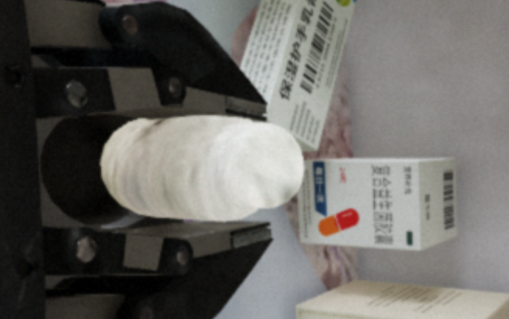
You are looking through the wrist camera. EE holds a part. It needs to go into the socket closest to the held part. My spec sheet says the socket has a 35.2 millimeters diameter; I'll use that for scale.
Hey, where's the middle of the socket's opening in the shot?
x=112, y=167
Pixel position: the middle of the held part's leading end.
x=152, y=167
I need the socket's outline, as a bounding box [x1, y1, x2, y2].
[40, 106, 170, 228]
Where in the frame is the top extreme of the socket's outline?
x=109, y=105
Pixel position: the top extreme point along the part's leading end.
x=149, y=119
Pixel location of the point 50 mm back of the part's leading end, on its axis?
x=259, y=165
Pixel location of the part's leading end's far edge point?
x=198, y=167
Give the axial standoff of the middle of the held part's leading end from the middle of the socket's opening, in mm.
3.4 mm
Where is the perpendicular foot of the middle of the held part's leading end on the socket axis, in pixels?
x=119, y=167
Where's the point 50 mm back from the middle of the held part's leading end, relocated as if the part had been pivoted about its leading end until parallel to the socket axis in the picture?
x=273, y=167
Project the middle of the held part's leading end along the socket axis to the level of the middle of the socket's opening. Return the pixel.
x=145, y=167
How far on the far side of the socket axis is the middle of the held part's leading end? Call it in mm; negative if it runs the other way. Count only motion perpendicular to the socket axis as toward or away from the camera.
9.5
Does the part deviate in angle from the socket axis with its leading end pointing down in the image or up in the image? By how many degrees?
Down, 1 deg
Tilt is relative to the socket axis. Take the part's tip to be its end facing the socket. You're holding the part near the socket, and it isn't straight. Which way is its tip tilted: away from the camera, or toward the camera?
away
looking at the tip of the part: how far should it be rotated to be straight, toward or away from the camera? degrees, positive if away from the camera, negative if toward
-5°
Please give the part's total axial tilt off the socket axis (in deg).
5 deg
